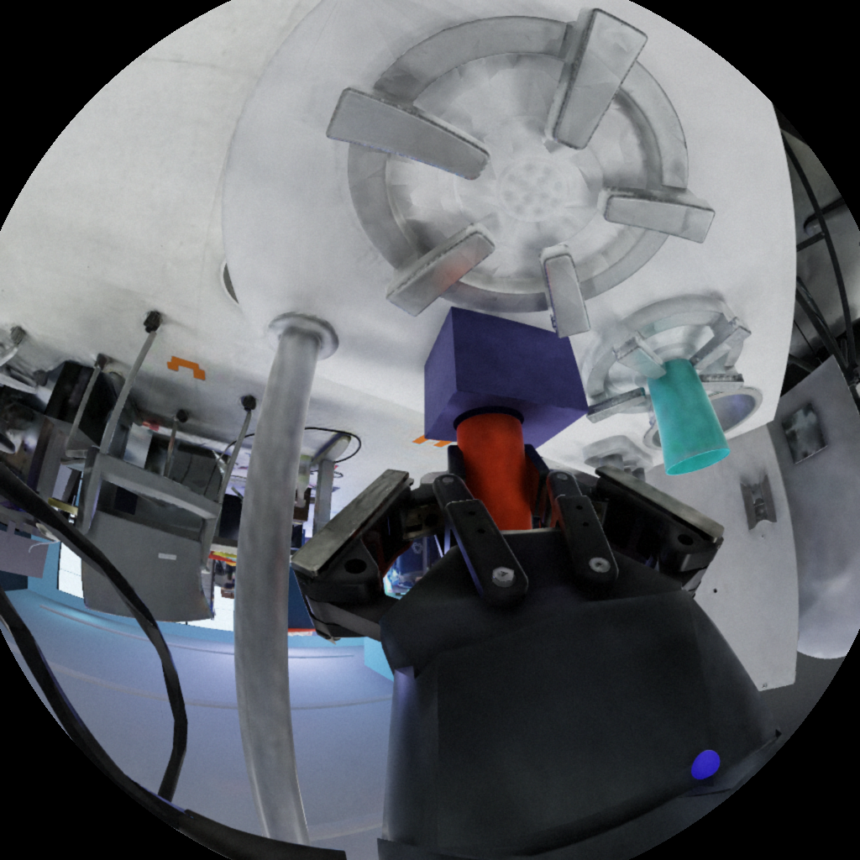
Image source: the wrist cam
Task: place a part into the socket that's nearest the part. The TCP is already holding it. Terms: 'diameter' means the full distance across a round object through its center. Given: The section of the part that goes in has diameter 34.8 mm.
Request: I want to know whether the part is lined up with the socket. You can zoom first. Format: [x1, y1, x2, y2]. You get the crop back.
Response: [380, 380, 590, 590]
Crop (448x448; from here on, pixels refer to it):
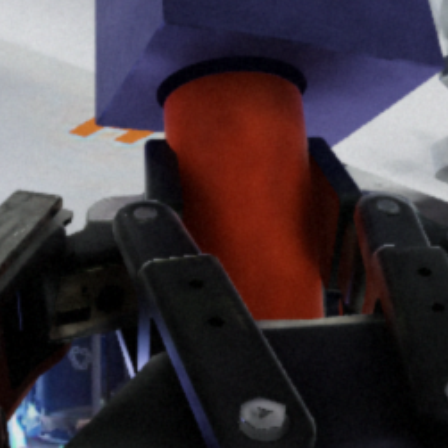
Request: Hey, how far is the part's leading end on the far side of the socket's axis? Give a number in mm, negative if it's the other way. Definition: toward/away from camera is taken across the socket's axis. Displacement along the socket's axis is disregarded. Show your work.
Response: Leading end at (232, 100), socket at (232, 92)
Gap along the axis ≈ 0.9 mm
Pushed straight in, it lands at (232, 97)
Its miss has a component of 4.6 px further from the camera
Scale that way ≈ 1.71 px/mm
Offset = 4.6 / 1.71 = 2.7 mm
So: +2.7
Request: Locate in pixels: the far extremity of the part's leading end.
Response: (234, 126)
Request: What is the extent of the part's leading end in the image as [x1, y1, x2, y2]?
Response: [163, 68, 301, 127]
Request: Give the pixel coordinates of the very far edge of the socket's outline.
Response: (234, 122)
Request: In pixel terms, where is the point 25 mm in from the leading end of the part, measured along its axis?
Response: (240, 196)
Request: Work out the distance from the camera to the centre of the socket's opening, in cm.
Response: 17.2 cm
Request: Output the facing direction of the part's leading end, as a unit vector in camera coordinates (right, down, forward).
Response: [0.00, -0.91, 0.41]
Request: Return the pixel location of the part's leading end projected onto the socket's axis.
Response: (232, 96)
